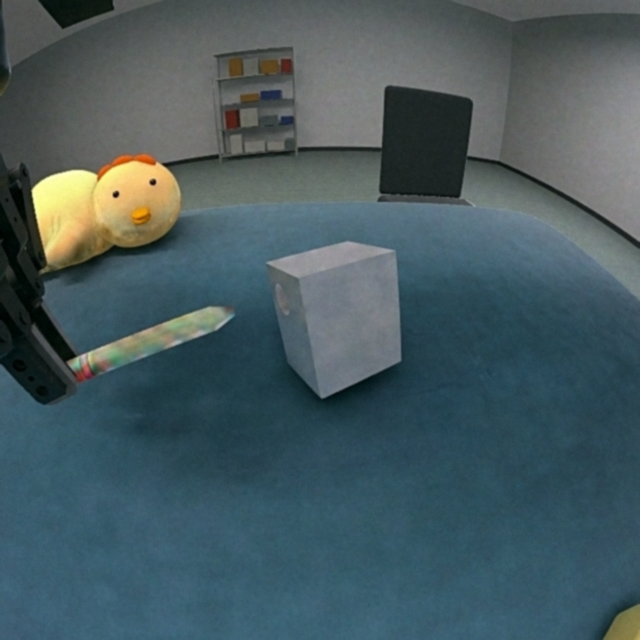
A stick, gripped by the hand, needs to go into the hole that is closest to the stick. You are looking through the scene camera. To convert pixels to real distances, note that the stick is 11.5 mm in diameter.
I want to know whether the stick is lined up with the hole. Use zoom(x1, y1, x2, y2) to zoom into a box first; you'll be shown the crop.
zoom(140, 200, 350, 410)
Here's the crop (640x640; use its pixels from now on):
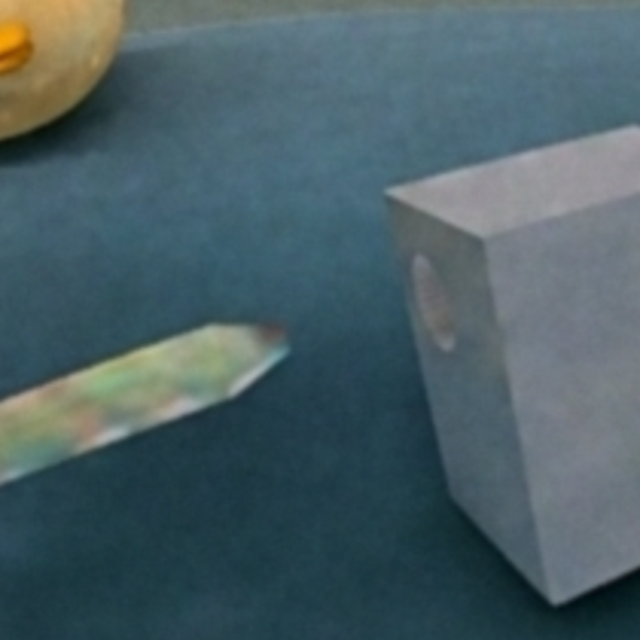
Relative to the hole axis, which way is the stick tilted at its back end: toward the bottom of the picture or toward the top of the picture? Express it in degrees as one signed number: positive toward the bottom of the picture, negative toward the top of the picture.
1.2
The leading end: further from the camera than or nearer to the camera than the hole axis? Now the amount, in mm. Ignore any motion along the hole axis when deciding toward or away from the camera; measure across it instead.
10.9 mm further
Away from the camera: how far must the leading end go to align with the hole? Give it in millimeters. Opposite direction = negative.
-10.9
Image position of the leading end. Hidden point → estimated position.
(287,337)
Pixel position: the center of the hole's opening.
(432,303)
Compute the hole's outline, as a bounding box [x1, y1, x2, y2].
[413, 254, 454, 351]
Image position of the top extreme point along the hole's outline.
(417,254)
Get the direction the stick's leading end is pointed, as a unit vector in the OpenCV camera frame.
[0.87, -0.33, 0.36]
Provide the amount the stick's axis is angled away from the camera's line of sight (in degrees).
82.9
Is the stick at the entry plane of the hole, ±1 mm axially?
No
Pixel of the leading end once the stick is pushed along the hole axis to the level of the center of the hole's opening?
(410,297)
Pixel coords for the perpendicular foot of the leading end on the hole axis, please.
(300,346)
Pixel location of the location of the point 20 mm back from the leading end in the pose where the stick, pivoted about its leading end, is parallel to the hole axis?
(165,378)
